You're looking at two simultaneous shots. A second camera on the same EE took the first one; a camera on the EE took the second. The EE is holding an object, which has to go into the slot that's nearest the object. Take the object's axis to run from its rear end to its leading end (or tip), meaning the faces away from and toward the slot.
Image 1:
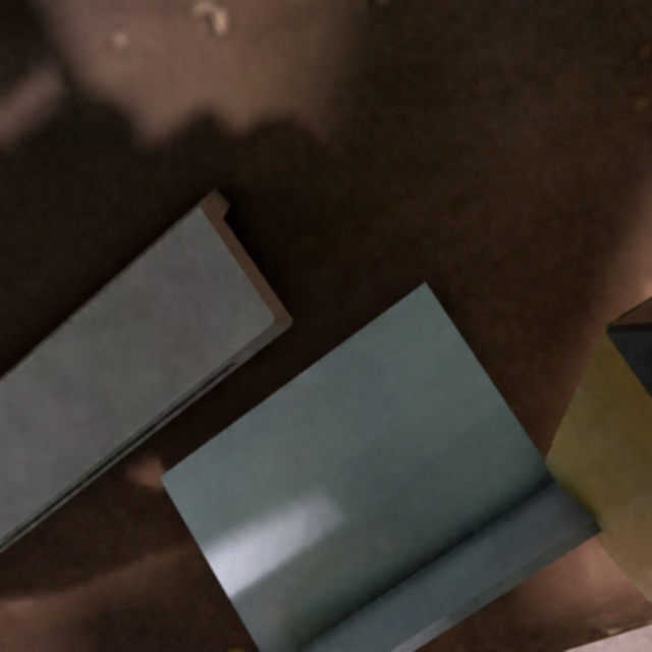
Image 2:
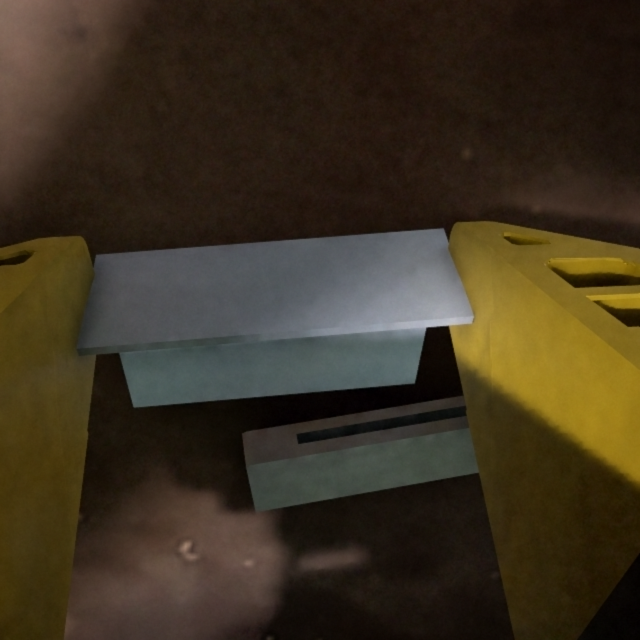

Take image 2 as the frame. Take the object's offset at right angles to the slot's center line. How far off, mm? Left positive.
32.4 mm
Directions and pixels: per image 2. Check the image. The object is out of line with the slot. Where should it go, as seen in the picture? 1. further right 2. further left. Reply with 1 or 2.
1
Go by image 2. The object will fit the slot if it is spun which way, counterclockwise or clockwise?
counterclockwise
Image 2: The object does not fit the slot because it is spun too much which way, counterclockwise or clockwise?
clockwise
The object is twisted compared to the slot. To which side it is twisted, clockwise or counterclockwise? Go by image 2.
Clockwise
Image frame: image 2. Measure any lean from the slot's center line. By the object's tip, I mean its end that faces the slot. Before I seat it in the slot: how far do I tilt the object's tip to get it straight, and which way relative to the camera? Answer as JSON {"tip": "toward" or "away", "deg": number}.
{"tip": "away", "deg": 5}
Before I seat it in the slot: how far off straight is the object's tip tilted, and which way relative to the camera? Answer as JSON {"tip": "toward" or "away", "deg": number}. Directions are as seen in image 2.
{"tip": "toward", "deg": 5}
